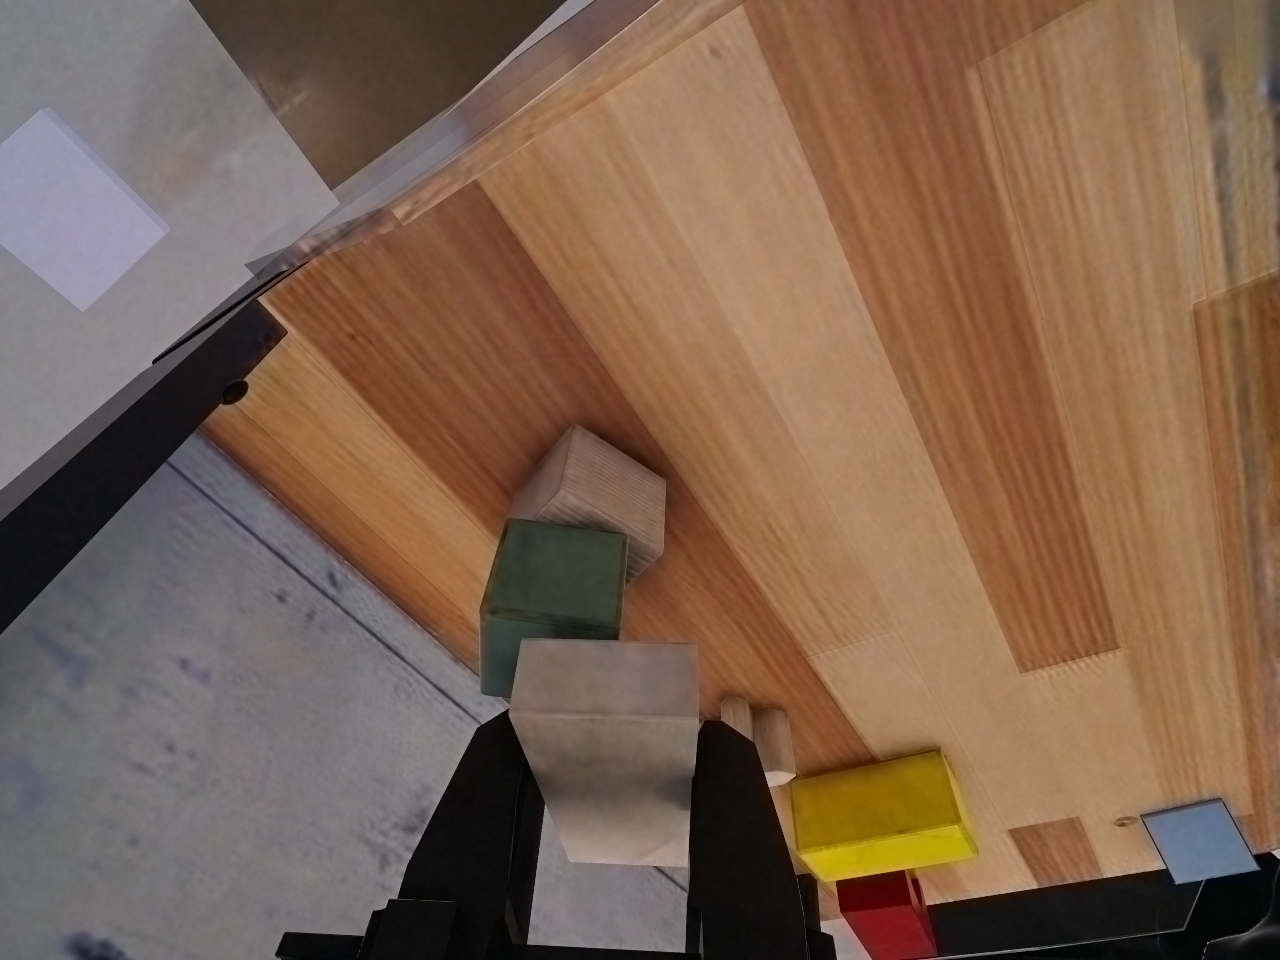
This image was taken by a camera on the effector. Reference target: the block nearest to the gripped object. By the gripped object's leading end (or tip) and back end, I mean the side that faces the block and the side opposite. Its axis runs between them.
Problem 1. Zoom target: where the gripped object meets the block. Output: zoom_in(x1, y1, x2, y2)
zoom_in(260, 360, 800, 900)
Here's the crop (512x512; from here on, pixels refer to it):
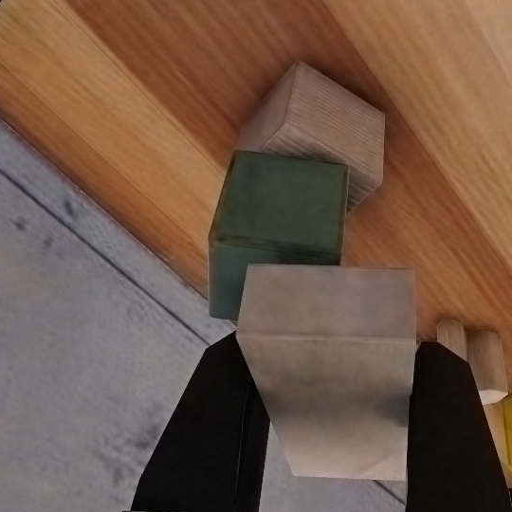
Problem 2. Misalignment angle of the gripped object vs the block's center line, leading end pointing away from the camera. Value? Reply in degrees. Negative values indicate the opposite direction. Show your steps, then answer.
If it were straight, the gripped object would be seen about 59° from end-on
It's seen about 69° from end-on
Its back end leans 69 - 59 = 10° away from the camera, so its leading end points toward the camera
Answer: -10
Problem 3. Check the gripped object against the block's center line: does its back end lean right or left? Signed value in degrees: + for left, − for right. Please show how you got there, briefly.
Leading end at (343, 361)
10 mm back along its center line: (340, 407)
If it were straight, that would be at (340, 404)
The difference has a component of 1.1 px right
At about 4.63 px/mm, that's 1.1 / 4.63 = 0.2 mm
Its back end leans asin(0.2 / 10) = 1° that way, so its leading end points left
Answer: -1
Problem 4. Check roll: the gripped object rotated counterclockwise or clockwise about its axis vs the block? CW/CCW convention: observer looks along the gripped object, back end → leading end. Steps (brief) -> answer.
Across its leading end, its midline runs from (278, 359) to (409, 363)
Matched to the block, that would run from (278, 355) to (408, 367)
So it's rolled about 9° counterclockwise
Answer: counterclockwise
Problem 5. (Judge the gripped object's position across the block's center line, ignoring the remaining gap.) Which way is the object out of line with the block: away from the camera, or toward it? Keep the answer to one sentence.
It is out of line away from the camera.
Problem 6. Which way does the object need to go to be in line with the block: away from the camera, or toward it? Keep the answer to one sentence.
It needs to go toward the camera.
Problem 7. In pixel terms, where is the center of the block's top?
(270, 289)
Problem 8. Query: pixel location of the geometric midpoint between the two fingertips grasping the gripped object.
(340, 365)
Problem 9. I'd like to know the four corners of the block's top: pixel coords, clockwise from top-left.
(204, 237), (343, 254), (328, 335), (206, 320)
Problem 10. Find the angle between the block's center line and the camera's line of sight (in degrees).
54°
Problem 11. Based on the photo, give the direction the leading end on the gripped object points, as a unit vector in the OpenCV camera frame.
[0.05, -0.75, 0.66]
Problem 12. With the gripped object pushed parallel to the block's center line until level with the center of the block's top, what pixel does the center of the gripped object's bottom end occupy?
(346, 328)
